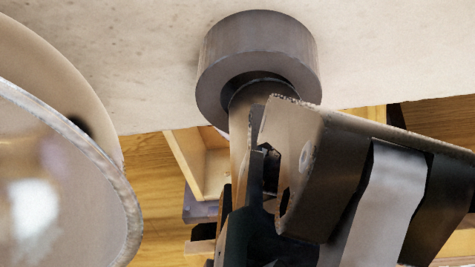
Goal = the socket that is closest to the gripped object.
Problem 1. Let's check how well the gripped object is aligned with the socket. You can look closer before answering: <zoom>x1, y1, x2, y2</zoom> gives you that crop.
<zoom>170, 20, 350, 200</zoom>
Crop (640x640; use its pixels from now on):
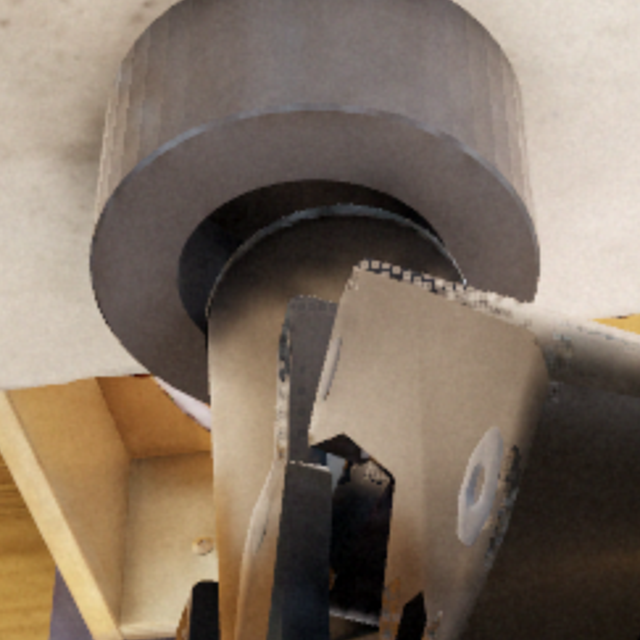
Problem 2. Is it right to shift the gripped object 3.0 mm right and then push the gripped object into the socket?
Not yet. That move goes the wrong way. Tilt the gripped object's back end 5° left and 18° away from the camera, pivoting on its leading end. Move the gripped object 3.0 mm left. Then push it straight in.
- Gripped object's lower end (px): (337, 324)
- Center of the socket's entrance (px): (313, 281)
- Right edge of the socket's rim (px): (451, 280)
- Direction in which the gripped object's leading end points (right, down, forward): [-0.04, -0.52, 0.85]
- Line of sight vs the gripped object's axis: 29°
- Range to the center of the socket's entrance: 23.4 cm
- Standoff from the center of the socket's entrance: 7.1 mm
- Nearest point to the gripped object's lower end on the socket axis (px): (313, 322)
